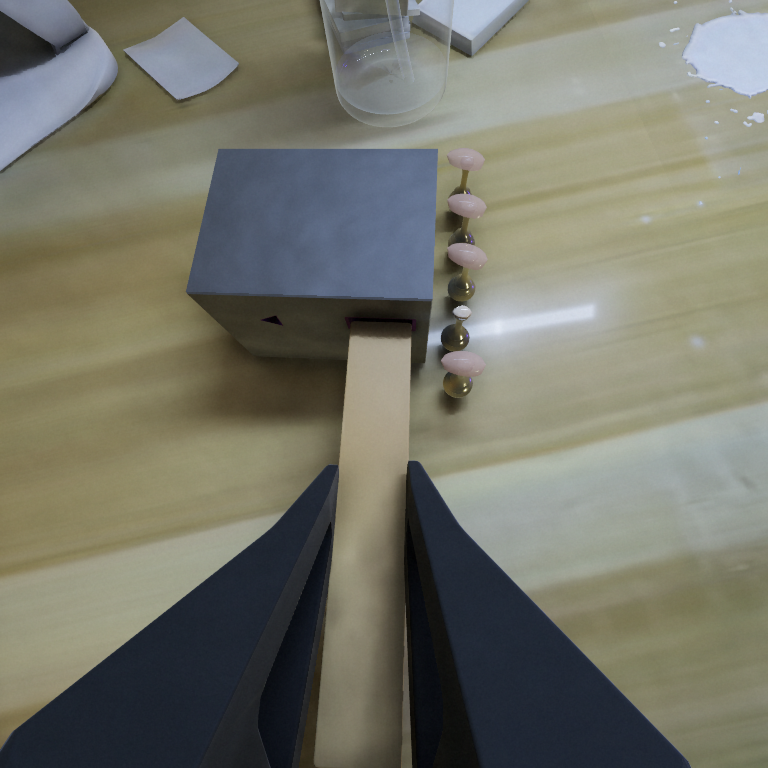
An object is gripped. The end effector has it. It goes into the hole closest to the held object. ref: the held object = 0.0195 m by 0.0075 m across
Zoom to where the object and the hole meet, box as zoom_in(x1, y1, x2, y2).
zoom_in(280, 300, 550, 570)
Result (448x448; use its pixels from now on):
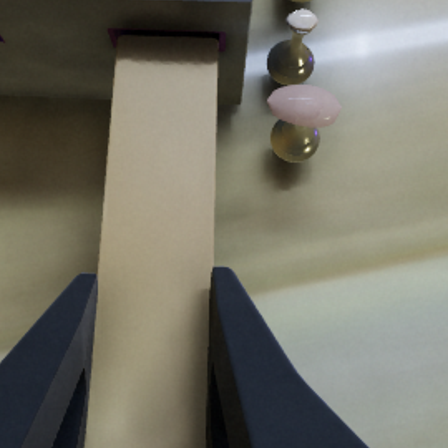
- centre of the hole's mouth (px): [167, 40]
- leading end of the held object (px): [168, 44]
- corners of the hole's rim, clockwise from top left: [112, 28], [219, 32], [219, 51], [119, 47]
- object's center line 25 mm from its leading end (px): [161, 164]
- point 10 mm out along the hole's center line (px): [163, 87]
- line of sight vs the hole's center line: 65°
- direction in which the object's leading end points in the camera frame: [0.04, -0.93, 0.36]
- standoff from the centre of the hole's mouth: 1.1 mm
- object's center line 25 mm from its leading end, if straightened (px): [159, 167]
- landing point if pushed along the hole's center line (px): [168, 39]
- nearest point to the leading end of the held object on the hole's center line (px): [167, 45]

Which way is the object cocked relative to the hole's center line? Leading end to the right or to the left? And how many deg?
left, 1°

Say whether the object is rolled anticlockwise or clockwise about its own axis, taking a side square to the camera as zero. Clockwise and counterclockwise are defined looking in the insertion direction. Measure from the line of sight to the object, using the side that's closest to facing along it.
anticlockwise

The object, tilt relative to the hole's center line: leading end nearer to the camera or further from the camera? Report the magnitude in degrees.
further, 5°
